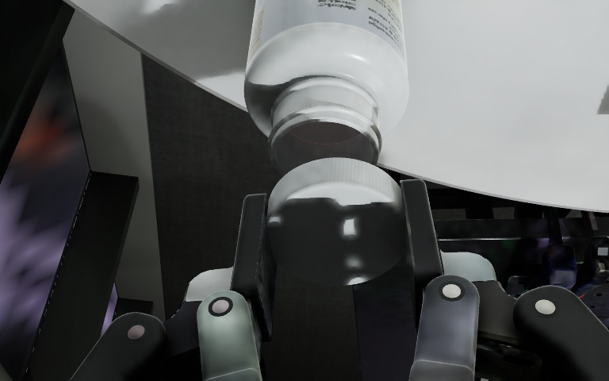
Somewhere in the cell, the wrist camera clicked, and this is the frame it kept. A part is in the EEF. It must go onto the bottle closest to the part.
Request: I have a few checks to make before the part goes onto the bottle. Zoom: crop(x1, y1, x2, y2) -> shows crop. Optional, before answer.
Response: crop(170, 30, 460, 320)
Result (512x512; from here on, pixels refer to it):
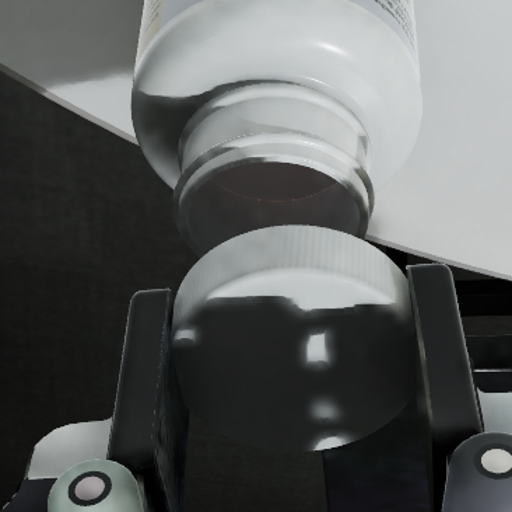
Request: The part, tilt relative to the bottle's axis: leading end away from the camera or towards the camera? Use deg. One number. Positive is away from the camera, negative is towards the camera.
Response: +12
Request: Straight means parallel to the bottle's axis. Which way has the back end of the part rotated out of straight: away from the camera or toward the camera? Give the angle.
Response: Toward the camera, 12°
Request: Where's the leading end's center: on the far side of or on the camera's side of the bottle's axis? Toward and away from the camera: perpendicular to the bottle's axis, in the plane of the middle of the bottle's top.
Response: camera's side
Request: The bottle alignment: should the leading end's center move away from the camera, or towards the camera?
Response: away
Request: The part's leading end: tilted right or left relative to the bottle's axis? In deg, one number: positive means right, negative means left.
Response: 0
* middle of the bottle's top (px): (273, 223)
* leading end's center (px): (294, 322)
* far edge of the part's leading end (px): (292, 406)
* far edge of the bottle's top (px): (272, 283)
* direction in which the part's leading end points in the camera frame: [0.04, -0.64, 0.76]
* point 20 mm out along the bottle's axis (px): (270, 312)
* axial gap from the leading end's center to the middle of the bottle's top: 24.3 mm
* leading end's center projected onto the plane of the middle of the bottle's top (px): (295, 212)
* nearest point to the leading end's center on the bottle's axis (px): (270, 333)
